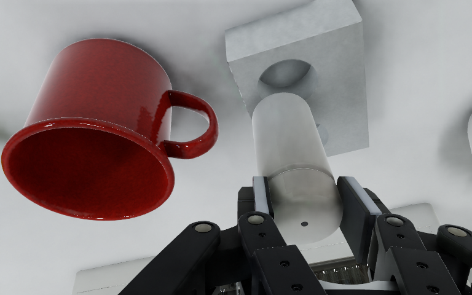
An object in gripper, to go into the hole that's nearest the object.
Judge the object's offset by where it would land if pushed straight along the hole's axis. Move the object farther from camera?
No
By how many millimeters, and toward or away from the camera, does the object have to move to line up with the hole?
14.3 mm toward the camera.
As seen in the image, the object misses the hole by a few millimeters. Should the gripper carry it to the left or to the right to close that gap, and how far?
To the right, 8.2 mm
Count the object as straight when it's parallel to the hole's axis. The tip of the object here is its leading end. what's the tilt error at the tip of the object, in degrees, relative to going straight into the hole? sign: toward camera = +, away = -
-11°
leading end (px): (280, 116)
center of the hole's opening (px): (287, 84)
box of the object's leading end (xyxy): [252, 91, 309, 139]
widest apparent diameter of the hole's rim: 62 px
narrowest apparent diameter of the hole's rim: 46 px
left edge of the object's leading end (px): (253, 122)
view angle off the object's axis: 34 degrees
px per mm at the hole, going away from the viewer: 1.2
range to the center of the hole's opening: 22.8 cm
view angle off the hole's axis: 41 degrees
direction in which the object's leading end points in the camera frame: [-0.02, -0.62, 0.78]
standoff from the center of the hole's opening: 11.5 mm
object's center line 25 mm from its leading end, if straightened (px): (286, 146)
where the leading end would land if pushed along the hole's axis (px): (278, 104)
